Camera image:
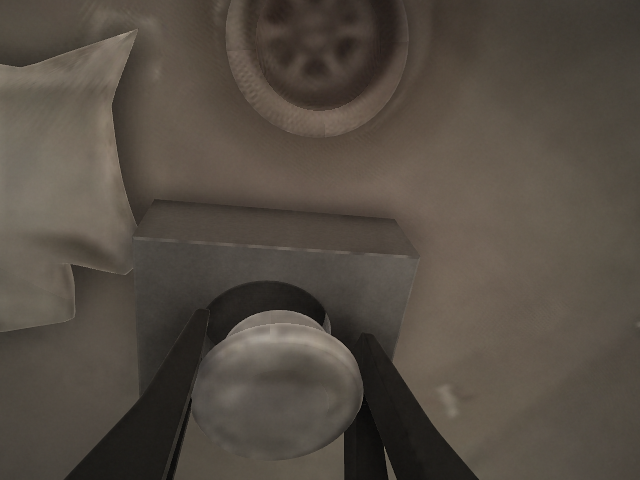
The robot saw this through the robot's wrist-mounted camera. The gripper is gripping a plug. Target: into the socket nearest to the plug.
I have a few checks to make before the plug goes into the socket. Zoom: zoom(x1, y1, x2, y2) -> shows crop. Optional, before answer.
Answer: zoom(140, 230, 380, 470)
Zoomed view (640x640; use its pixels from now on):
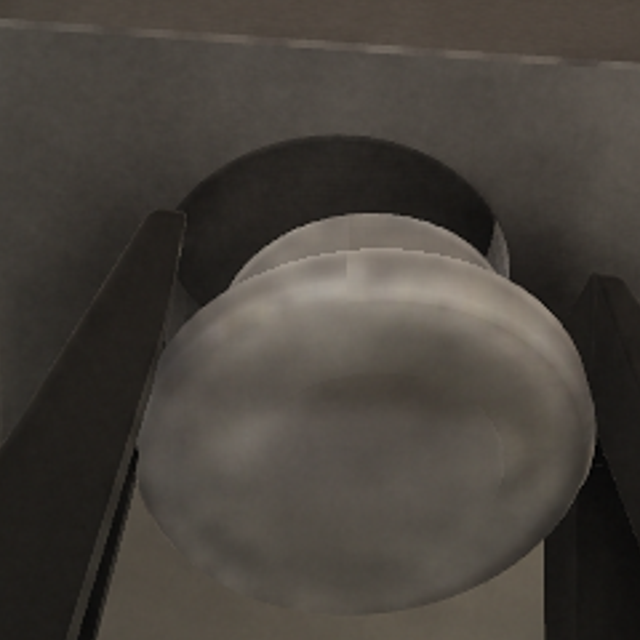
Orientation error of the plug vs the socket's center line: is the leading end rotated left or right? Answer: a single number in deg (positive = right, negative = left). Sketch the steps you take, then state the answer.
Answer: Leading end at (365, 332)
10 mm back along its center line: (368, 404)
If it were straight, that would be at (369, 402)
The difference has a component of 0.9 px left
At about 10.53 px/mm, that's 0.9 / 10.53 = 0.1 mm
Its tail end leans asin(0.1 / 10) = 1° that way, so its leading end points right
Answer: +1
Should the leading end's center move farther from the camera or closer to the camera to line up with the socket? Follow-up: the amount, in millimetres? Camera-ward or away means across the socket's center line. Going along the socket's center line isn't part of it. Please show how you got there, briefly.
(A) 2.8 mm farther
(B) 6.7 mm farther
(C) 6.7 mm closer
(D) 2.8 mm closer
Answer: Leading end at (365, 332), socket at (333, 287)
Gap along the axis ≈ 4.1 mm
Pushed straight in, it lands at (364, 306)
Its miss has a component of 20.8 px farther from the camera
Scale that way ≈ 7.55 px/mm
Offset = 20.8 / 7.55 = 2.8 mm
Answer: D
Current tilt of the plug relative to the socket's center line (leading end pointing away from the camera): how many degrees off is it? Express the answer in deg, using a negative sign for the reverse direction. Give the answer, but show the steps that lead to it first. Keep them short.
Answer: If it were straight, the plug would be seen about 41° from end-on
It's seen about 42° from end-on
Its tail end leans 42 - 41 = 1° farther from the camera, so its leading end points closer to the camera
Answer: -1
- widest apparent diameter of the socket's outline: 360 px
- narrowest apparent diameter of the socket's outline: 286 px
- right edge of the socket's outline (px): (509, 277)
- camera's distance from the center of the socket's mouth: 12.6 cm
